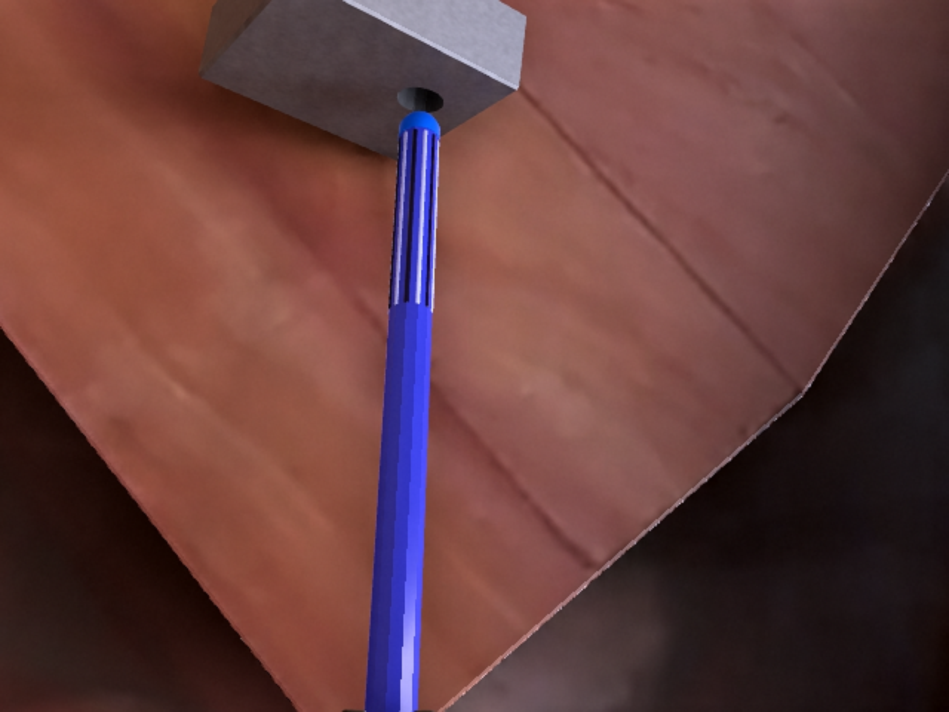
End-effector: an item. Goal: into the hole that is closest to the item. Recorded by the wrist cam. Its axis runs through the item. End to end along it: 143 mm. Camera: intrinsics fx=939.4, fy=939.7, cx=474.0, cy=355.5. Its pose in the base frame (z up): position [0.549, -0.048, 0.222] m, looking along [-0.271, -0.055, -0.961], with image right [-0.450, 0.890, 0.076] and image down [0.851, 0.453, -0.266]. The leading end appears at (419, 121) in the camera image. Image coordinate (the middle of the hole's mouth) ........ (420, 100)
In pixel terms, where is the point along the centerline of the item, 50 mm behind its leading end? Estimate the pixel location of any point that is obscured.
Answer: (406, 392)
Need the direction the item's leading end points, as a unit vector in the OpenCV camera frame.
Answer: [0.01, -0.89, 0.46]
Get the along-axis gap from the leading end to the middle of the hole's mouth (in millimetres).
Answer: 6 mm
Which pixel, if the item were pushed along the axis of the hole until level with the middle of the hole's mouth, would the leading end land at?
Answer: (424, 87)
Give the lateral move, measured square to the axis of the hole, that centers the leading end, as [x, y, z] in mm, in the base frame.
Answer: [0.2, -0.6, -4.2]
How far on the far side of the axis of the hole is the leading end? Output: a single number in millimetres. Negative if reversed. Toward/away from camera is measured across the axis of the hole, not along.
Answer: -4
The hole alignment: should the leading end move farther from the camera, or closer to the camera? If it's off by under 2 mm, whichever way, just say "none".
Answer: farther
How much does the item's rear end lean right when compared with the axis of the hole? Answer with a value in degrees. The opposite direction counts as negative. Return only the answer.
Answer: 3.9
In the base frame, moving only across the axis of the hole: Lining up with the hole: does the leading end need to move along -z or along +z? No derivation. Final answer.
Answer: -z
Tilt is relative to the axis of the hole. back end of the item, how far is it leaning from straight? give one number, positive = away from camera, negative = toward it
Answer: -11.9°
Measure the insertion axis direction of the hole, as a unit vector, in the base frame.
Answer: [-0.94, -0.35, 0.00]
